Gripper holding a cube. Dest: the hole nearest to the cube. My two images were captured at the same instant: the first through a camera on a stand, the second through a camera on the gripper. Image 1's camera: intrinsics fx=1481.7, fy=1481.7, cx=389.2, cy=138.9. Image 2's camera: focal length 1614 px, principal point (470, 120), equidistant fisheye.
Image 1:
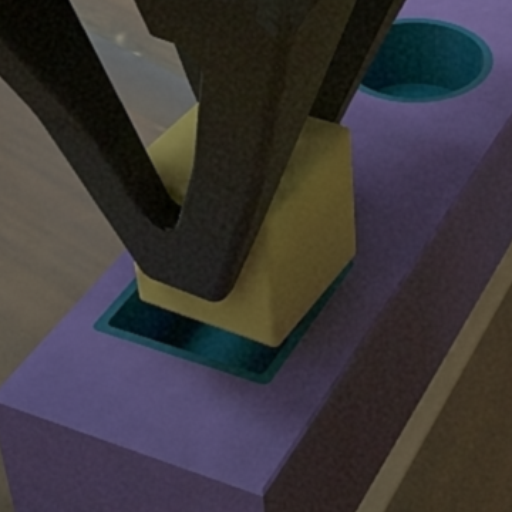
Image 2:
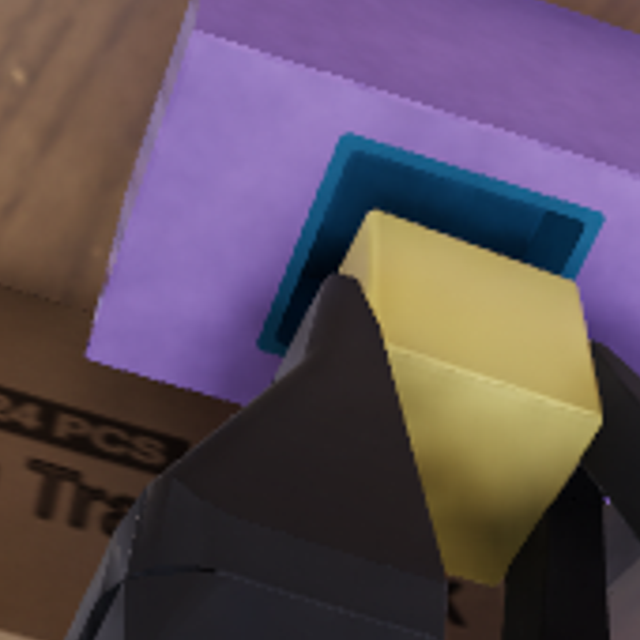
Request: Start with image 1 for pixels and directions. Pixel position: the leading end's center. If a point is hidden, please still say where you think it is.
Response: (249, 277)

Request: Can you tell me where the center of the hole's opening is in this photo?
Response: (226, 294)

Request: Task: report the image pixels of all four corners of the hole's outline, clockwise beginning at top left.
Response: (195, 222), (342, 265), (262, 375), (105, 324)

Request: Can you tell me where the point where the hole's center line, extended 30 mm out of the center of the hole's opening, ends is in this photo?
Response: (213, 144)

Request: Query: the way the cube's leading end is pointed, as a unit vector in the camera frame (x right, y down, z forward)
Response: [0.02, 0.82, 0.57]

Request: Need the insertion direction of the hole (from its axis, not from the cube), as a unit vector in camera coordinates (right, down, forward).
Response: [0.00, 0.81, 0.58]

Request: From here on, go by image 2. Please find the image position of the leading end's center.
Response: (429, 330)

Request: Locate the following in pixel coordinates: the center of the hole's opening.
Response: (426, 283)

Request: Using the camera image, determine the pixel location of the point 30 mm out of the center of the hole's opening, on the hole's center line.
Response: (433, 455)

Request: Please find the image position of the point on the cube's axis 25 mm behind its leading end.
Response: (438, 472)

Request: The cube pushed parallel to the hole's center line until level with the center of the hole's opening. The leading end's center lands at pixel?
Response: (428, 312)

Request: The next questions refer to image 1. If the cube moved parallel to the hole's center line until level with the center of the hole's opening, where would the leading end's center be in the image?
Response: (251, 294)

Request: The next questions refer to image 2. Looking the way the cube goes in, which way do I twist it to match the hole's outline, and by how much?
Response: Counterclockwise, 3.6°

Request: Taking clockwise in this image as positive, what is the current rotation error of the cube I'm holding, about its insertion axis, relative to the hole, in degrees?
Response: +3.6°

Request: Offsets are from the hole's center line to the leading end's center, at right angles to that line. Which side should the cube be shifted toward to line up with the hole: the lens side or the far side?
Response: the lens side

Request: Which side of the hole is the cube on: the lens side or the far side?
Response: the far side

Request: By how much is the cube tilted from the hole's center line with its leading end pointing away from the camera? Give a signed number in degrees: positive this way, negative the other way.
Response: 1.1

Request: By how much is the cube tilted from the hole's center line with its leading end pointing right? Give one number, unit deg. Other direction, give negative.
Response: -0.7

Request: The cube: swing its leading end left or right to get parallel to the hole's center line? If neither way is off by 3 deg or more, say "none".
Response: none

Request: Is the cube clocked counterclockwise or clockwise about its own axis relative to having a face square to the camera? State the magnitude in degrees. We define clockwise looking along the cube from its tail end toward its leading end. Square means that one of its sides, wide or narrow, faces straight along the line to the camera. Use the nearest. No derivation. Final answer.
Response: Clockwise, 27.3 deg
